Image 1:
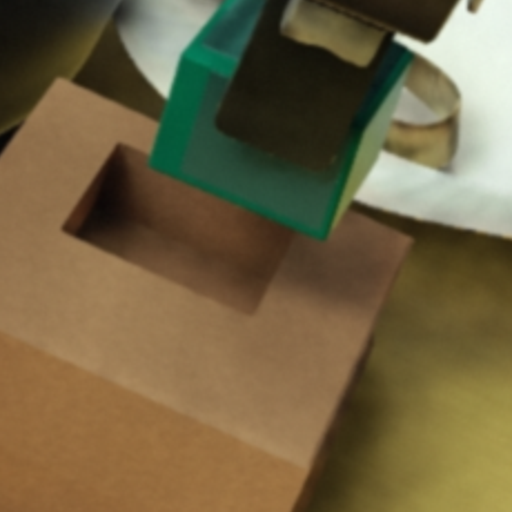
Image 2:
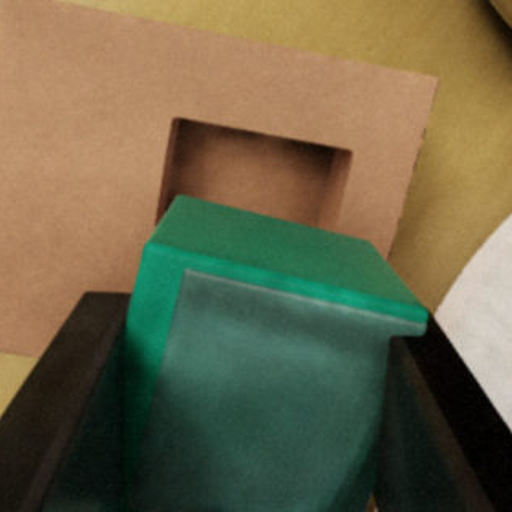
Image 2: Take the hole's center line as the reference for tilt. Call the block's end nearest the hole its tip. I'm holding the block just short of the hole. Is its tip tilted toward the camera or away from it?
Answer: Away from the camera.

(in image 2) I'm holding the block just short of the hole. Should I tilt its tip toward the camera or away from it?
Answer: Toward the camera.

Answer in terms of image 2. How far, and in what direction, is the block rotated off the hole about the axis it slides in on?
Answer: 3.4 degrees clockwise

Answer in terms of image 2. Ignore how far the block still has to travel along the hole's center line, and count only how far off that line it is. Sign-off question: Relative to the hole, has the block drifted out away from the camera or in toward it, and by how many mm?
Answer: Out away from the camera, 9 mm

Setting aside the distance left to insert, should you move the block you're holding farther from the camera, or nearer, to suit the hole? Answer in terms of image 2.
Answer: Nearer

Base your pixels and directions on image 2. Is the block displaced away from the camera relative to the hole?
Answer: Yes
